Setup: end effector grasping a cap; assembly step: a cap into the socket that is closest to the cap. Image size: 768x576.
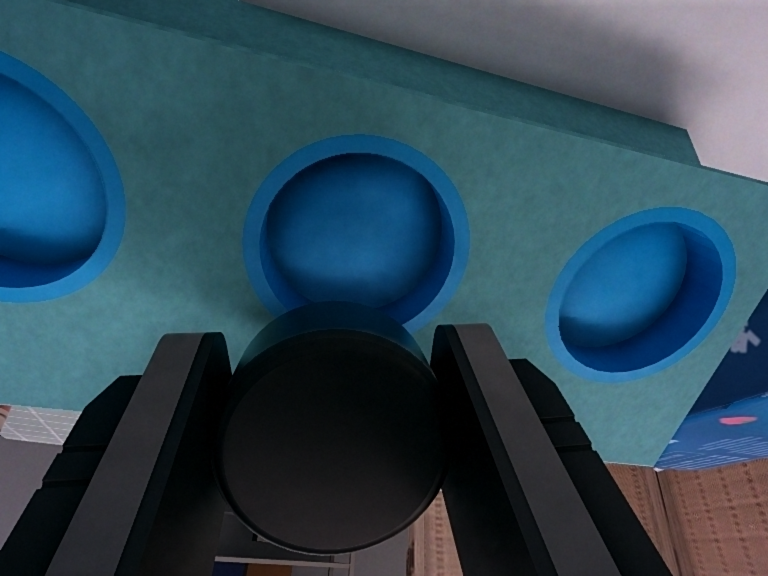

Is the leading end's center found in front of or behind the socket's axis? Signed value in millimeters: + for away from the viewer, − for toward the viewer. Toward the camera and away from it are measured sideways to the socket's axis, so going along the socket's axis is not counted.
17
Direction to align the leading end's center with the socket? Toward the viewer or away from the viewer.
toward
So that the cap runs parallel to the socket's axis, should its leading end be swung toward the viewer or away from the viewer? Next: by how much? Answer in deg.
15° toward
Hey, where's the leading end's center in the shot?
(334, 396)
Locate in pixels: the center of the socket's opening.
(359, 252)
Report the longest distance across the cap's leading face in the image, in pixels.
199
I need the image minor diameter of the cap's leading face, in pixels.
183
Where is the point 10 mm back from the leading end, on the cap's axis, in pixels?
(334, 427)
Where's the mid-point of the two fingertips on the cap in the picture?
(334, 407)
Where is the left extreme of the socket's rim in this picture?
(260, 260)
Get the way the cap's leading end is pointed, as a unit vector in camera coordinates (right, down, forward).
[-0.11, -0.19, 0.97]
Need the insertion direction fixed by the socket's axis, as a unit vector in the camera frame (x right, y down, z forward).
[-0.11, -0.43, 0.89]
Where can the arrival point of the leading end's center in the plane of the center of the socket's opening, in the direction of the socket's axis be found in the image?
(333, 339)
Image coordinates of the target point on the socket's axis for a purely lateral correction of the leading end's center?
(366, 295)
